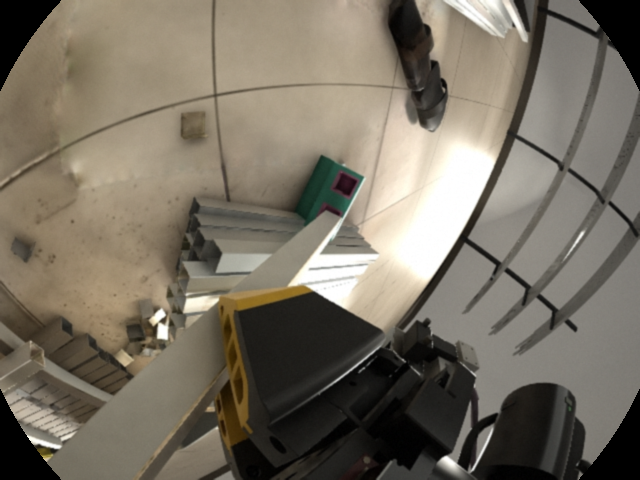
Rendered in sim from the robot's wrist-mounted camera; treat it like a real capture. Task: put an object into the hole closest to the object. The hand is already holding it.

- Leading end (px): (330, 221)
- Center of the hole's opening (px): (328, 216)
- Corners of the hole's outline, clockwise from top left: (324, 204), (340, 213), (332, 228), (316, 219)
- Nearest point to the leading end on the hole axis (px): (326, 217)
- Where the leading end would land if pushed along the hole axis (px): (332, 220)
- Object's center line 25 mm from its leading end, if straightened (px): (325, 224)

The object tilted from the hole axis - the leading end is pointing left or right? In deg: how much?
1° left

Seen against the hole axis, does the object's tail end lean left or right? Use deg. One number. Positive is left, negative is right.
-1

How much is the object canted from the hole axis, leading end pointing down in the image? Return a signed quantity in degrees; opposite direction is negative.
-4

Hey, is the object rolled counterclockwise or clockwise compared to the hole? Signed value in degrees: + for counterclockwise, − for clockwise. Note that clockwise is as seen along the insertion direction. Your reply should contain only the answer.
+2

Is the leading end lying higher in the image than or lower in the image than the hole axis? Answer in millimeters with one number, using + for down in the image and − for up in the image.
+4.5

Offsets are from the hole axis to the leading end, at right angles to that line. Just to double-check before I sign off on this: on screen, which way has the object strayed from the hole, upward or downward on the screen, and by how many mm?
Downward, 4.5 mm
